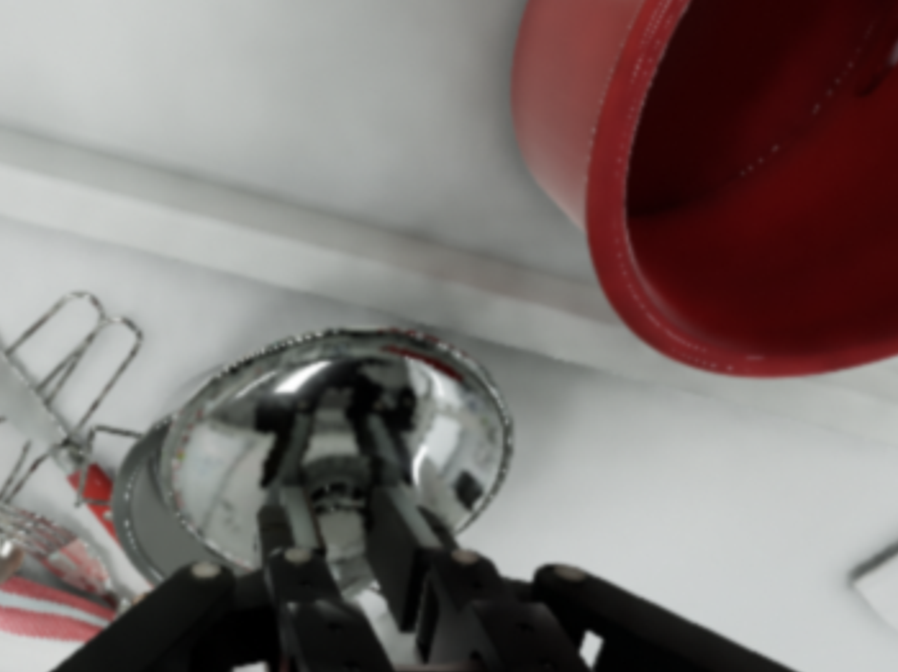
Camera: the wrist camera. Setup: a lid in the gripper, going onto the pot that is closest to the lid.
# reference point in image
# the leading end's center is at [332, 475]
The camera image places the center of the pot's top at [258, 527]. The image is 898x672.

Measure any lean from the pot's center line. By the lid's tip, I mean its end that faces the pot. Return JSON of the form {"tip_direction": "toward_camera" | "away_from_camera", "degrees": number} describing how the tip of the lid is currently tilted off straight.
{"tip_direction": "toward_camera", "degrees": 9}
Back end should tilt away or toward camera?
toward
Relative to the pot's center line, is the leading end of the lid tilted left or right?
left
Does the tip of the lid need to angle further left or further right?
Further right
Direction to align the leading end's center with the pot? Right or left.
left
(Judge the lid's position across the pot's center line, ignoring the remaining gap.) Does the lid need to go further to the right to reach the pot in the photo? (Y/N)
N
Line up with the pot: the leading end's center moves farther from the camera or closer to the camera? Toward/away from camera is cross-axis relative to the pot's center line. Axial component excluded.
farther
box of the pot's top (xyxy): [109, 394, 410, 624]
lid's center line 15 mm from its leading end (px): [338, 516]
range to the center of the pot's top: 21.6 cm
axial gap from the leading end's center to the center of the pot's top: 18 mm
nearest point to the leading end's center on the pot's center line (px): [256, 563]
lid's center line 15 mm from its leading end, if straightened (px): [335, 509]
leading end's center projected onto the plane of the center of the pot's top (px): [328, 440]
